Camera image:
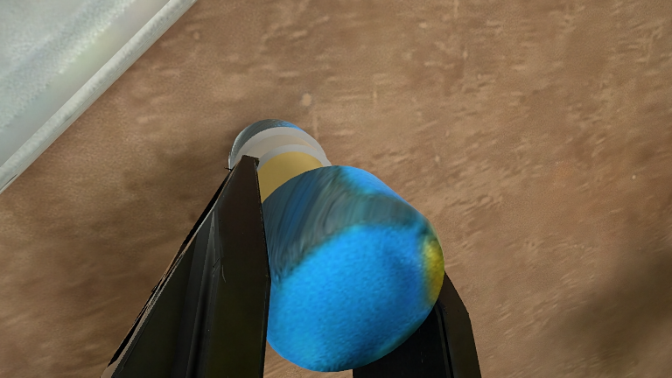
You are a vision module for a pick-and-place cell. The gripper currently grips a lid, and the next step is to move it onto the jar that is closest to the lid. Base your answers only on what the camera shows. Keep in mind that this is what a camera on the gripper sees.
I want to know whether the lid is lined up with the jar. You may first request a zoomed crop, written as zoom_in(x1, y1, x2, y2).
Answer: zoom_in(120, 58, 440, 378)
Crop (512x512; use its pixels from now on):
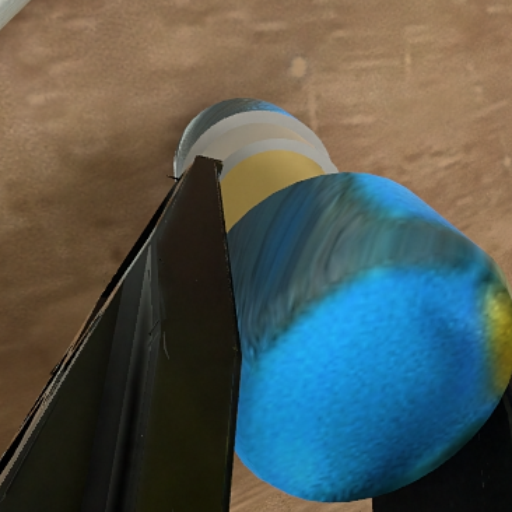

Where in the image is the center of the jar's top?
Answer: [276, 213]

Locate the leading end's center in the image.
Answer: [327, 292]

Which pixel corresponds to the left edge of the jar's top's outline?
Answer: [198, 220]

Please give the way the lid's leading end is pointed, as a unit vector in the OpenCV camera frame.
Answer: [-0.37, -0.40, 0.84]

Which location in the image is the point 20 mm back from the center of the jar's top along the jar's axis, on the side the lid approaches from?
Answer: [304, 252]

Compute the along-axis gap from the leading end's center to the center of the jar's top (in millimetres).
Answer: 34.5 mm

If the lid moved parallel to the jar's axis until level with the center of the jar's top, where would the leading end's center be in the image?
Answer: [273, 212]

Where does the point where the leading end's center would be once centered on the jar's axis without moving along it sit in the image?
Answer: [331, 293]

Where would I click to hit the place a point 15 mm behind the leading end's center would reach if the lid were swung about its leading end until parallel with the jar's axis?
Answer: [367, 351]

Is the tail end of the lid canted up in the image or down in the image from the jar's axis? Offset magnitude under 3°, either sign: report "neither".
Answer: down

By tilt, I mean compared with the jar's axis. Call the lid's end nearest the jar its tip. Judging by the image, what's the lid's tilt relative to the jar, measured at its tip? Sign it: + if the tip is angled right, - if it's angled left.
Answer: -4°

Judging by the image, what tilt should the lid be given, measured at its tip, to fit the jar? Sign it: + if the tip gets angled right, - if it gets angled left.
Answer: 4°

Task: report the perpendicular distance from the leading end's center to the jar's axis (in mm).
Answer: 0.6 mm
